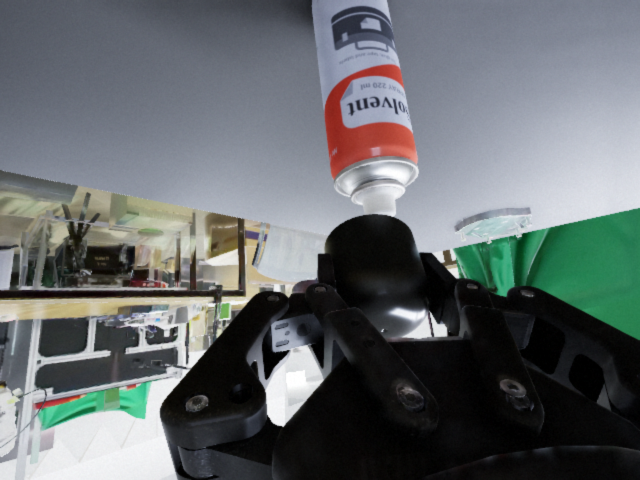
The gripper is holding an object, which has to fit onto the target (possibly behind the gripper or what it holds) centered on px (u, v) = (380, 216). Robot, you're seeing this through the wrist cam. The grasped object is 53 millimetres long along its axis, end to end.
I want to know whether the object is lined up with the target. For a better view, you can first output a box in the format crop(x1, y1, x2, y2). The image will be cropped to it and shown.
crop(260, 190, 450, 380)
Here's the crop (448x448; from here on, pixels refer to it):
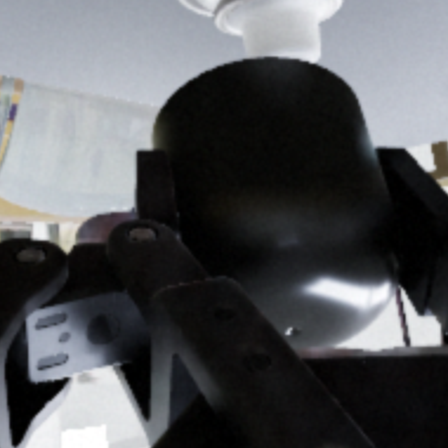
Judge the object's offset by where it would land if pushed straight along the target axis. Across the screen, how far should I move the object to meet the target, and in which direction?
9.7 mm to the right
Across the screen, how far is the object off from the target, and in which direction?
9.7 mm to the left
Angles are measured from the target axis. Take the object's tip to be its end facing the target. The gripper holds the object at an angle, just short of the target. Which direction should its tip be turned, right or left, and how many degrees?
Right, 3 degrees
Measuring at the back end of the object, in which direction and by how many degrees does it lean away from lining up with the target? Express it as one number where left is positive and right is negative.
-3°
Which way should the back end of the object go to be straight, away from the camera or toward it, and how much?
Away from the camera, 30 degrees.
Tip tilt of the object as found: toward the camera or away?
As found, the tip is tilted 30° away from the camera.
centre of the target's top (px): (285, 63)
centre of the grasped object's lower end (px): (255, 135)
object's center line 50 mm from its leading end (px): (290, 317)
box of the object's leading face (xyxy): [151, 56, 361, 200]
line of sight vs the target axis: 73°
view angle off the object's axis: 48°
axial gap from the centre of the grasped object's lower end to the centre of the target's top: 16.6 mm
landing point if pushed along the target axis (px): (247, 72)
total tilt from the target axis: 30°
